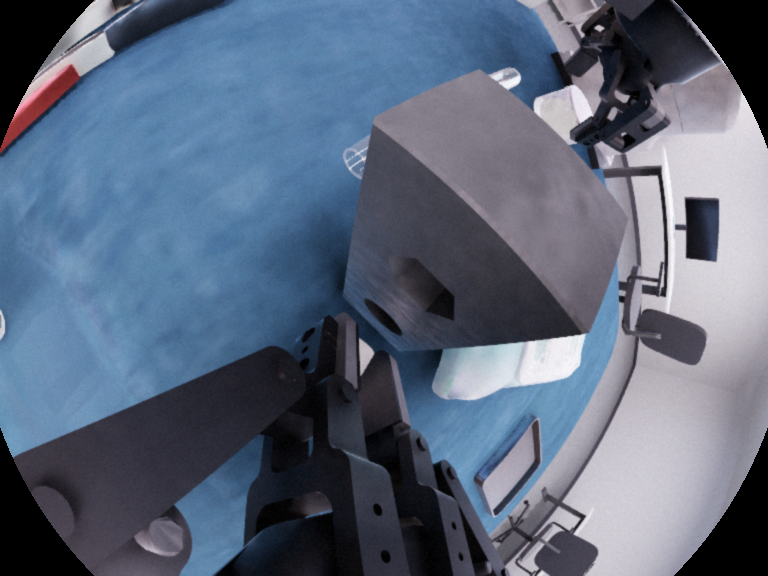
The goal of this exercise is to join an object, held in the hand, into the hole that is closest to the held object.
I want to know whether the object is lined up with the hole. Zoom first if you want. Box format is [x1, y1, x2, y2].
[320, 280, 420, 380]
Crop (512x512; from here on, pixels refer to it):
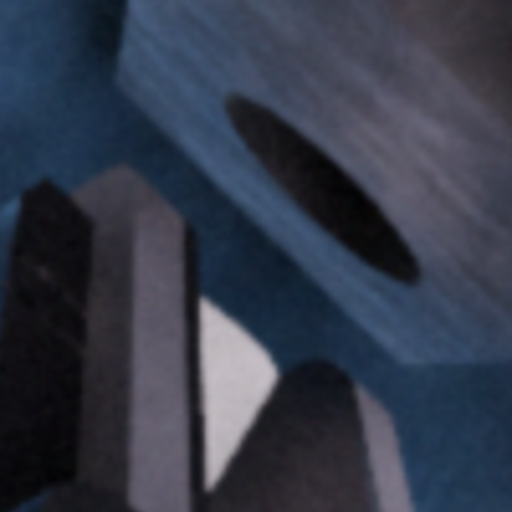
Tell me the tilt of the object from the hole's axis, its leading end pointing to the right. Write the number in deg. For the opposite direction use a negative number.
-8
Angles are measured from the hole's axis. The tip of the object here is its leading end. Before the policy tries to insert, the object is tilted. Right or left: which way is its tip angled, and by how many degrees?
Left, 8 degrees
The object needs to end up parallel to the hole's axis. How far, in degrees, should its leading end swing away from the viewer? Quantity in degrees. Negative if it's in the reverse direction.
-6
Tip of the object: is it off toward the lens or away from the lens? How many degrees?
Away from the lens, 6°
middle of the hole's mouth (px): (321, 191)
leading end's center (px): (198, 318)
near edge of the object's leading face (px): (211, 302)
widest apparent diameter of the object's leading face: 201 px
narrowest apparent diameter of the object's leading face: 38 px
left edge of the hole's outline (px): (223, 97)
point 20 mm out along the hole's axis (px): (140, 375)
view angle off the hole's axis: 78 degrees
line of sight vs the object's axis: 79 degrees
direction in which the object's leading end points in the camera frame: [0.56, -0.73, 0.39]
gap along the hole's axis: 13.4 mm
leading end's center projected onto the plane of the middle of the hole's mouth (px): (313, 200)
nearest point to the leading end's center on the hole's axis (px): (201, 314)
